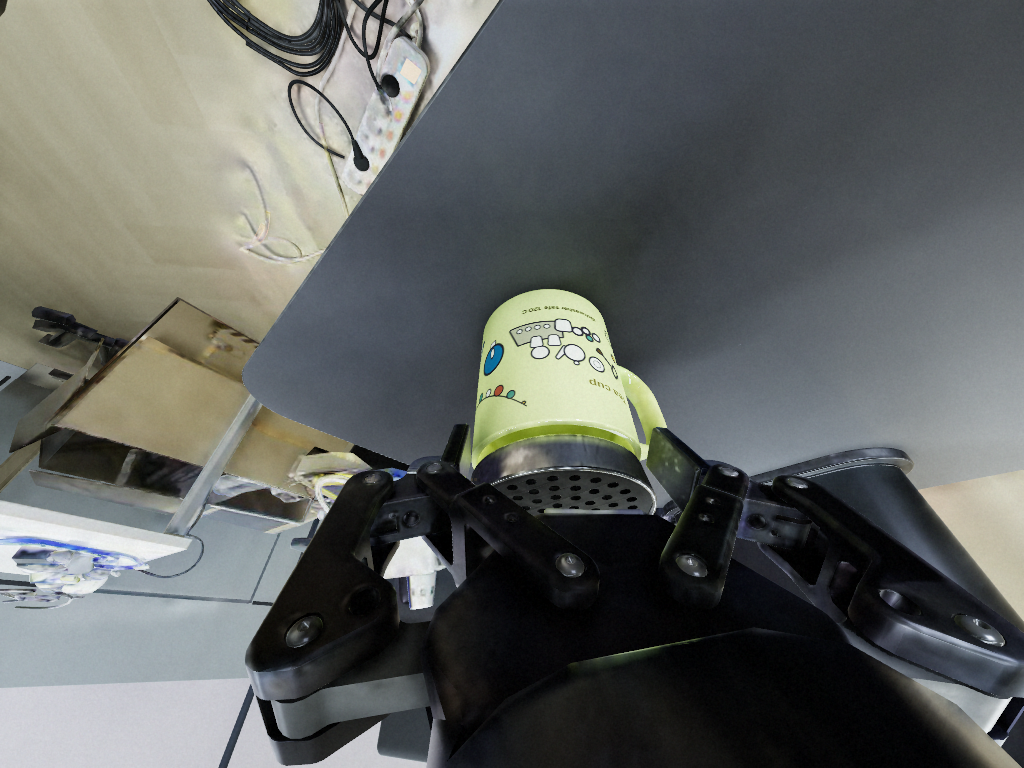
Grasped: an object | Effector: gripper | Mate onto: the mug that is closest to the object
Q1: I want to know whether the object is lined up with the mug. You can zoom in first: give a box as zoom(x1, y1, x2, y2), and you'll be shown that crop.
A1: zoom(370, 270, 730, 630)
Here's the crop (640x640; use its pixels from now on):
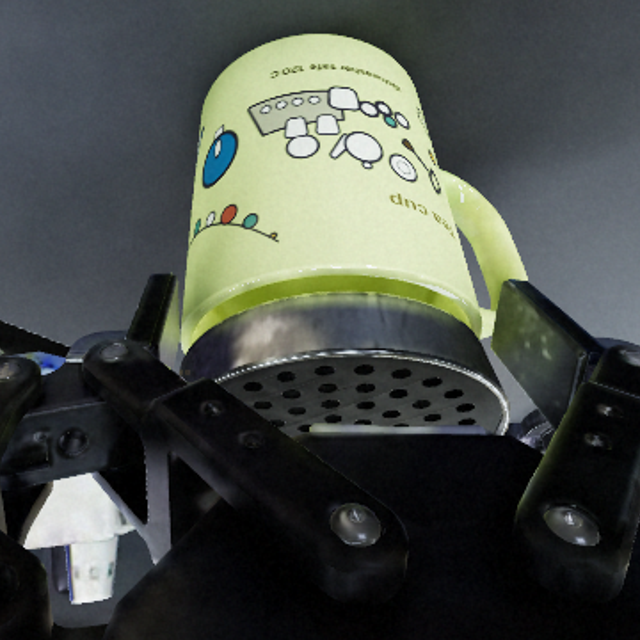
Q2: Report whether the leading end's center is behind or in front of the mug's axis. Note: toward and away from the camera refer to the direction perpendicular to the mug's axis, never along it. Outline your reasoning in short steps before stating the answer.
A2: Leading end at (329, 375), mug at (329, 349)
Gap along the axis ≈ 6.3 mm
Pushed straight on, it lands at (327, 355)
Its miss has a component of 5.8 px away from the viewer
Scale that way ≈ 1.49 px/mm
Offset = 5.8 / 1.49 = 3.9 mm
Answer: behind
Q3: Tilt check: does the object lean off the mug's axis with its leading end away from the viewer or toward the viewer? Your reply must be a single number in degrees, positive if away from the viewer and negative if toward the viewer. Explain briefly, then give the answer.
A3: Leading end at (329, 375)
10 mm back along its center line: (333, 409)
If it were straight, that would be at (332, 410)
The difference has a component of 1.0 px toward the viewer
At about 1.3 px/mm, that's 1.0 / 1.3 = 0.8 mm
Its tail end leans asin(0.8 / 10) = 5° that way, so its leading end points away from the viewer
Answer: 5
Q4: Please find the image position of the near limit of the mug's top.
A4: (322, 267)
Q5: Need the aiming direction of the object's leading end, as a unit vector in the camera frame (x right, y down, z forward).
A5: [-0.01, -0.72, 0.70]
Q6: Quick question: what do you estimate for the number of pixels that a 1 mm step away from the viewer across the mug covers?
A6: 1.5
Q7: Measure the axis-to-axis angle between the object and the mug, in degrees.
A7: 5°
